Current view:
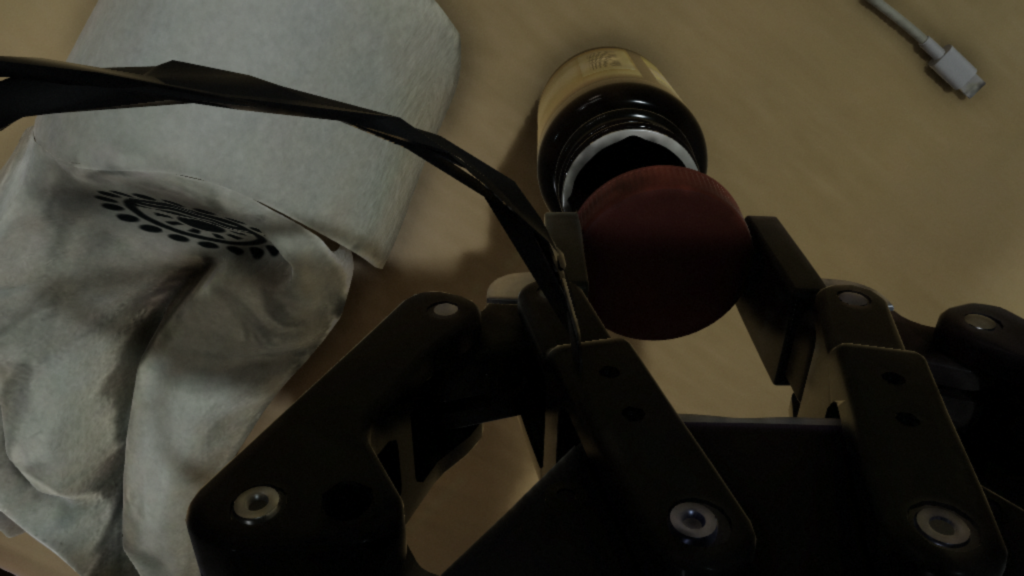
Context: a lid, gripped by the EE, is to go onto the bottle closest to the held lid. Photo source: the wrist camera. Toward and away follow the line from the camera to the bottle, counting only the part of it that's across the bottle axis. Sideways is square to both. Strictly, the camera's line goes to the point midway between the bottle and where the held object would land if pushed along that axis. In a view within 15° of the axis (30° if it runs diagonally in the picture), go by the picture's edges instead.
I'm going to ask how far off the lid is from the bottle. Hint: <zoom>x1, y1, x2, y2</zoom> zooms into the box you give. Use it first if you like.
<zoom>410, 10, 770, 370</zoom>
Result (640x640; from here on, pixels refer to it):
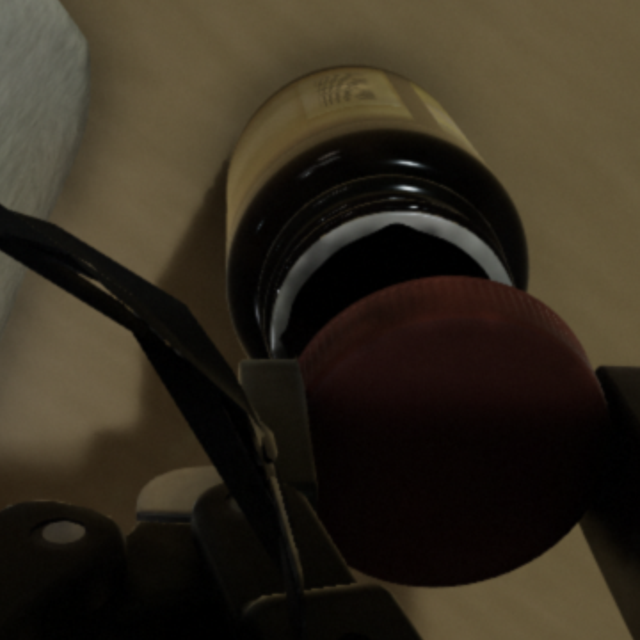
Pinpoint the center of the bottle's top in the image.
(393, 334)
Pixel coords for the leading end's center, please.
(435, 418)
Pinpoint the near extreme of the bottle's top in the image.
(354, 219)
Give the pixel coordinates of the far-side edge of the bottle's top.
(429, 440)
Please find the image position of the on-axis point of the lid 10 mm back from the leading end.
(446, 459)
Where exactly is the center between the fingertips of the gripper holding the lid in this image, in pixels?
(432, 429)
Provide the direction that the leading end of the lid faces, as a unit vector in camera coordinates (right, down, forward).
[0.03, -0.56, 0.83]
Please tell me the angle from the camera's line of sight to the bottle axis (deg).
21
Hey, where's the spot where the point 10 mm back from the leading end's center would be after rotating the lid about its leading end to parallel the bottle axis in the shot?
(446, 450)
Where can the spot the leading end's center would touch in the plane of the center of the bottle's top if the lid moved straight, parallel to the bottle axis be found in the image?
(419, 372)
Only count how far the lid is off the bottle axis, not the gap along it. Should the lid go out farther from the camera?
No
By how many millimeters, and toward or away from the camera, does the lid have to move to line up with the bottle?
6.9 mm toward the camera.
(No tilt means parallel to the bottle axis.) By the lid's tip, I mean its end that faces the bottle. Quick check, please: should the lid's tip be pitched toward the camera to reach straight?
No
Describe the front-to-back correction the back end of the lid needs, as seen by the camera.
Leaning toward the camera
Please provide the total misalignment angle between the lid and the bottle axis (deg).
7
